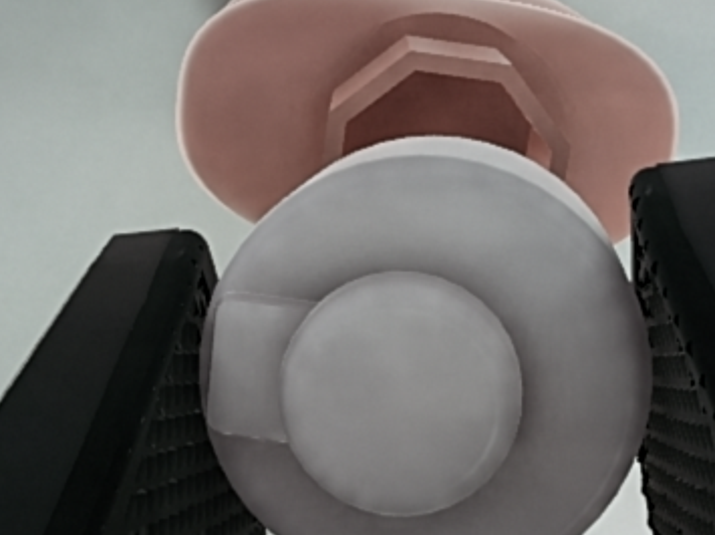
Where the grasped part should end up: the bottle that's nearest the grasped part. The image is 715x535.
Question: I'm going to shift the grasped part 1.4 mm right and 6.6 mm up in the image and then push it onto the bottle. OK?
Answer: Not yet. Swing the grasped part's back end 6 degrees right and 5 degrees down in the image, pivoting on its leading end. Then make that move, and slide it straight on.
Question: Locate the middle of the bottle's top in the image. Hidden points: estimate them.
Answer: (444, 177)
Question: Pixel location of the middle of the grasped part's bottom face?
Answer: (436, 327)
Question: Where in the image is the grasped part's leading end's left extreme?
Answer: (245, 324)
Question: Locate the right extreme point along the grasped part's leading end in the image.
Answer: (631, 330)
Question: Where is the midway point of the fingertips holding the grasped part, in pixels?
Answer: (427, 303)
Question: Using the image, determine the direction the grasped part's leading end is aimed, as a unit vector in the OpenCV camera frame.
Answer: [0.08, -0.20, 0.98]
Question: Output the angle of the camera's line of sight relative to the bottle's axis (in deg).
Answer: 12
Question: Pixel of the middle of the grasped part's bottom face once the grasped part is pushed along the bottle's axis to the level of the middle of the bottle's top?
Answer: (426, 260)
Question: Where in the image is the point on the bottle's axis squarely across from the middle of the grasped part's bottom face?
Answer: (458, 230)
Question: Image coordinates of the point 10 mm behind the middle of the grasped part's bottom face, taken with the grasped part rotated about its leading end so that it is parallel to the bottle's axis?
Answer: (444, 379)
